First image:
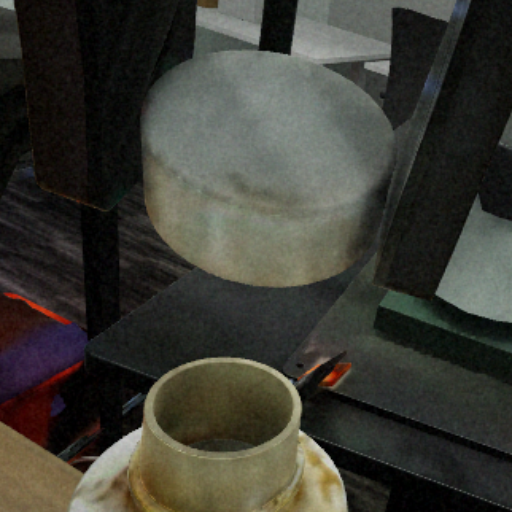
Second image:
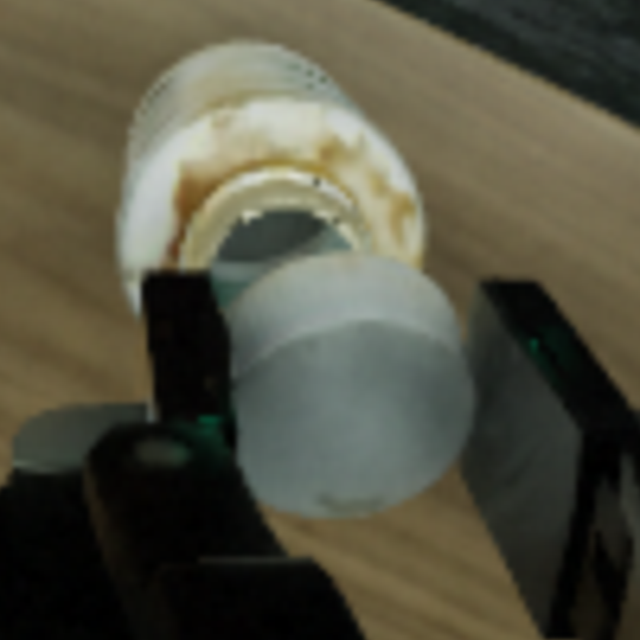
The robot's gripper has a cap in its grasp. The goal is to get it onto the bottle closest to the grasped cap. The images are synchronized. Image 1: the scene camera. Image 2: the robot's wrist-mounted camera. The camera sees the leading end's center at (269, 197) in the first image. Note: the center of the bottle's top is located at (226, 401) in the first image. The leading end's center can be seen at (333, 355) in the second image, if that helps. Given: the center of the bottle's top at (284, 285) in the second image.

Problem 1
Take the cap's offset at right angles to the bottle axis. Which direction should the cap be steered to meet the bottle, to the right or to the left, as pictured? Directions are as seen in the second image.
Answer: It should be steered to the left.

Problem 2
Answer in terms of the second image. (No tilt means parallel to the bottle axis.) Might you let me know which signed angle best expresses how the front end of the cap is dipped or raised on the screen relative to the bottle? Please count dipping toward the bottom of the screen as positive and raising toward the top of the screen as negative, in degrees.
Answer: -22°

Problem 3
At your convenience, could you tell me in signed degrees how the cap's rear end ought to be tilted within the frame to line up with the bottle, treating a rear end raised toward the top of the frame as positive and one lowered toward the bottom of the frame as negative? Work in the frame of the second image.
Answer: +22°

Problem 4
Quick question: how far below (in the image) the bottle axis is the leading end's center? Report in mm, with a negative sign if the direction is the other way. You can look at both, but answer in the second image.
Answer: -0.6
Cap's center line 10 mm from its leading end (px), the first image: (276, 131)
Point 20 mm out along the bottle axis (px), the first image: (236, 281)
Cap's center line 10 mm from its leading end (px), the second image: (347, 417)
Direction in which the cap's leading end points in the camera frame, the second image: [-0.02, -0.51, 0.86]
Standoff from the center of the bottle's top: 32.0 mm
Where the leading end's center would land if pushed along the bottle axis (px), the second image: (307, 280)
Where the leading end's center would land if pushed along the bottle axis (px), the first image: (247, 402)
